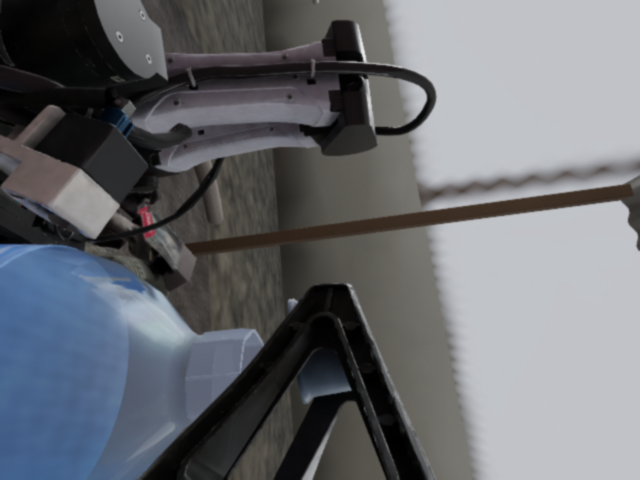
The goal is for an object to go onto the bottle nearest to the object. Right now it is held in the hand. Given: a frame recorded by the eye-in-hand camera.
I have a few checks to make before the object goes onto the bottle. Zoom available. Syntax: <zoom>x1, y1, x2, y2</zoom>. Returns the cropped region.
<zoom>160, 230, 380, 450</zoom>
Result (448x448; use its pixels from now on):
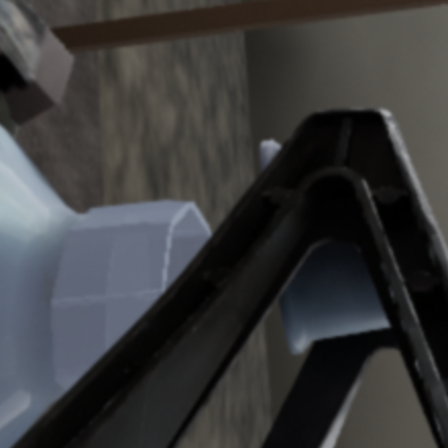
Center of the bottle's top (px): [195, 292]
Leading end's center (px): [277, 244]
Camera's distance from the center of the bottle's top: 12.6 cm
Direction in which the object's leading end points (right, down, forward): [-0.99, 0.16, -0.03]
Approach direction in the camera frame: [-0.99, 0.13, 0.10]
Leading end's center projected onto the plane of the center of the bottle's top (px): [206, 251]
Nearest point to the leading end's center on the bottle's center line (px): [271, 285]
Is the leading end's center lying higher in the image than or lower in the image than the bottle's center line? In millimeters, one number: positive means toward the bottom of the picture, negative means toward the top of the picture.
-6
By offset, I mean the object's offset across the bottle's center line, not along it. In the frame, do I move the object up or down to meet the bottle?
down
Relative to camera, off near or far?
Far
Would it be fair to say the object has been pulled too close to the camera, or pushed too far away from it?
pushed
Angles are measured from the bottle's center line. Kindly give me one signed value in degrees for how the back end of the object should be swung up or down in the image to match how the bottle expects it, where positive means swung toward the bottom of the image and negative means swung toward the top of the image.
+4°
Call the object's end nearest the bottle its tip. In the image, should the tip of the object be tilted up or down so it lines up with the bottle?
up
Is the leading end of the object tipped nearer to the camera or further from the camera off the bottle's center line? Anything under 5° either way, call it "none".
Nearer
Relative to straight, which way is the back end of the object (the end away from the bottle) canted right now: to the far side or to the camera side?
Far side
